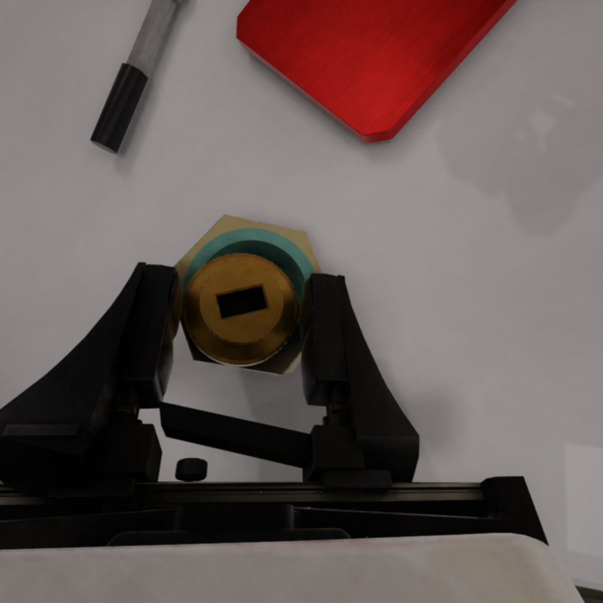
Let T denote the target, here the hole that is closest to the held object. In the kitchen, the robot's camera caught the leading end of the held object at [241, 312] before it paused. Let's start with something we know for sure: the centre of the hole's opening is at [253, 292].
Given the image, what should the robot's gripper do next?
Swing the held object's tail end 4° toward the bottom of the picture, pivoting on its leading end. Move the held object 4.6 mm to the right and 8.6 mm toward the top of the picture. Then push it straight in.
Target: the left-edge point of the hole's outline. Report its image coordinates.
[196, 290]
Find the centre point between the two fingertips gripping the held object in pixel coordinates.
[242, 287]
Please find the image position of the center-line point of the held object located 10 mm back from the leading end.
[241, 306]
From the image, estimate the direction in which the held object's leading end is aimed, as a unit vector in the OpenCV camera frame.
[-0.16, 0.25, 0.96]
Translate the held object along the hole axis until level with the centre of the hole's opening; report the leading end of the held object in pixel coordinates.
[241, 312]
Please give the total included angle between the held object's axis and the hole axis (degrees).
4°
